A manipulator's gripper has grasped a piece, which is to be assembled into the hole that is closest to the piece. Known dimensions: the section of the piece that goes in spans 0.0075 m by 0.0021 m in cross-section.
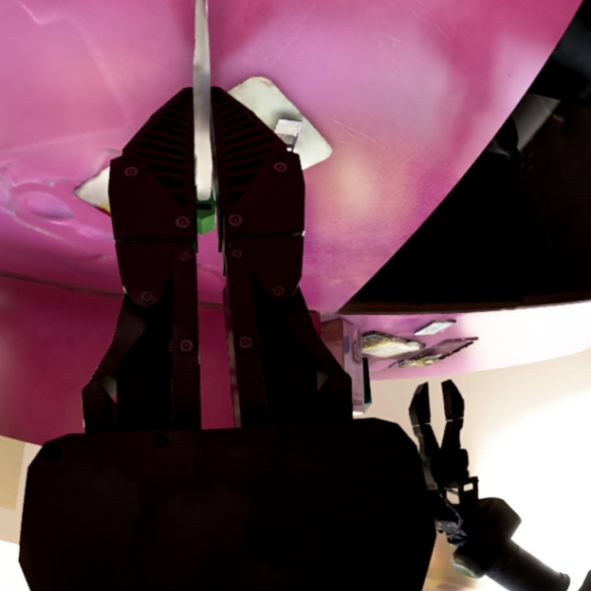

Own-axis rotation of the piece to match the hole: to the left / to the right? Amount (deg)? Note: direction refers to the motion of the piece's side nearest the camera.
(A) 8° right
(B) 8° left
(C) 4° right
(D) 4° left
B

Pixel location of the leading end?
(203, 198)

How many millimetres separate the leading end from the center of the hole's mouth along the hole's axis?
1.5 mm

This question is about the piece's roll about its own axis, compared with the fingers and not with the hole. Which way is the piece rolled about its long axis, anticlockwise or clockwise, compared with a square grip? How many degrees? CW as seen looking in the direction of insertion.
anticlockwise, 2°

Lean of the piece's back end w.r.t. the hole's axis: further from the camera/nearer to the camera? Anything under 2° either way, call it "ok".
ok

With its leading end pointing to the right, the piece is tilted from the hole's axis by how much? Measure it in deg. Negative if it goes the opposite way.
0

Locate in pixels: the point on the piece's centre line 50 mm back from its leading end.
(203, 137)

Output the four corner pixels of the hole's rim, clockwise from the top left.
(194, 203), (210, 204), (210, 209), (194, 208)

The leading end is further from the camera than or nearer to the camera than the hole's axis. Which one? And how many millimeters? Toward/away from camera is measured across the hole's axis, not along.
further, 4.1 mm

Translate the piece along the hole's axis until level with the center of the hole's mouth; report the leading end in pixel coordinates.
(203, 200)

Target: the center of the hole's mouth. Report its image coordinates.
(202, 206)
